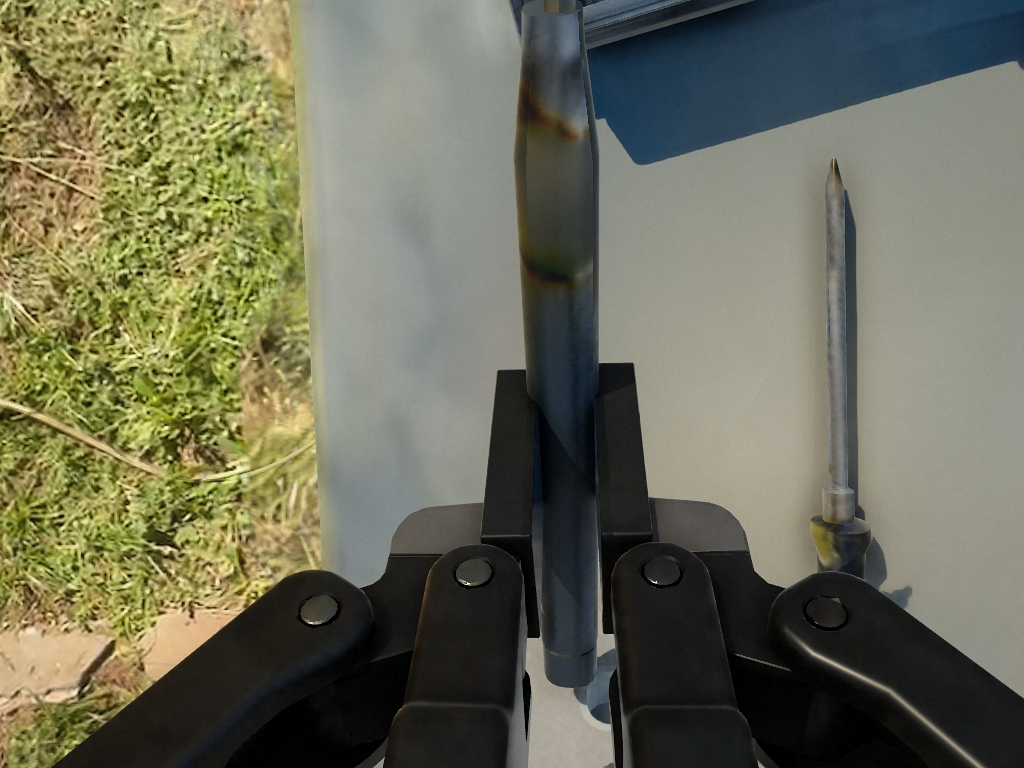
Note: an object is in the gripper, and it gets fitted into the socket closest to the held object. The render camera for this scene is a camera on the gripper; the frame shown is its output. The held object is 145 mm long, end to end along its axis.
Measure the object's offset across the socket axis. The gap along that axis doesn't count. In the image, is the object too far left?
Yes

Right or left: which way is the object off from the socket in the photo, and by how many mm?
Left, 9.5 mm

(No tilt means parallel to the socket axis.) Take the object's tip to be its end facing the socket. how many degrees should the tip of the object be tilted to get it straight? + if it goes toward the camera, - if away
-2.6°
